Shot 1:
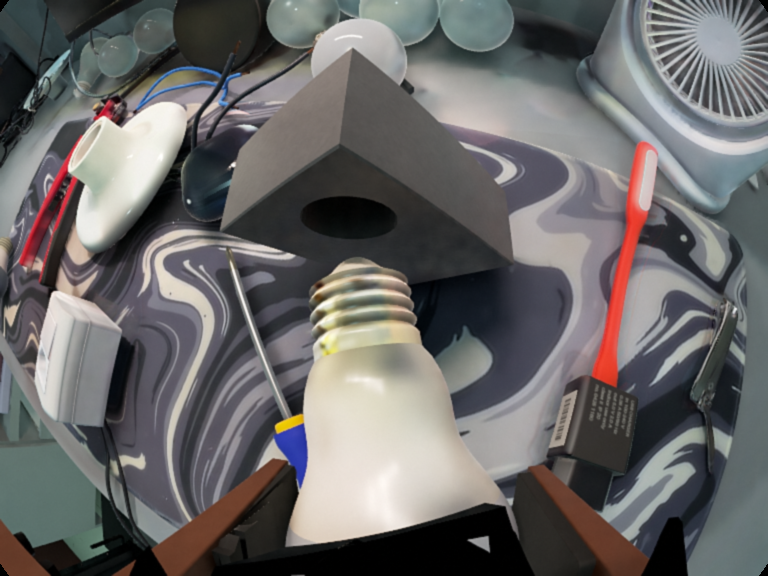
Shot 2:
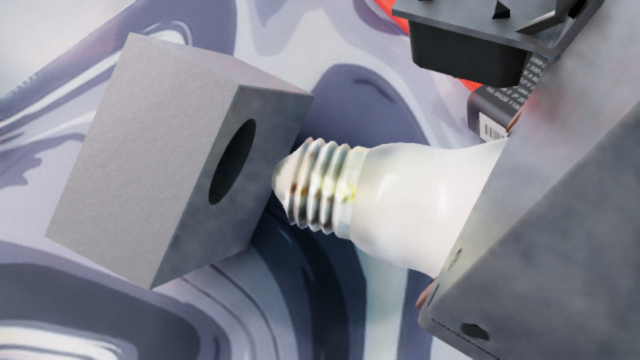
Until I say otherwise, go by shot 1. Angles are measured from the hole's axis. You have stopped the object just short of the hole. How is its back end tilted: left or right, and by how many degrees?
Right, 9.6°
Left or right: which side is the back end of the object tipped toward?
Right
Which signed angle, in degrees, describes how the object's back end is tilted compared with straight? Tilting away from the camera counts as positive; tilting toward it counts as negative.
-9.5°
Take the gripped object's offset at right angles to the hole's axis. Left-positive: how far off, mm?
-2.3 mm
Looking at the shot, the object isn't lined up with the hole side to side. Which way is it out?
Right
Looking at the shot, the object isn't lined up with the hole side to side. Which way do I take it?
Left
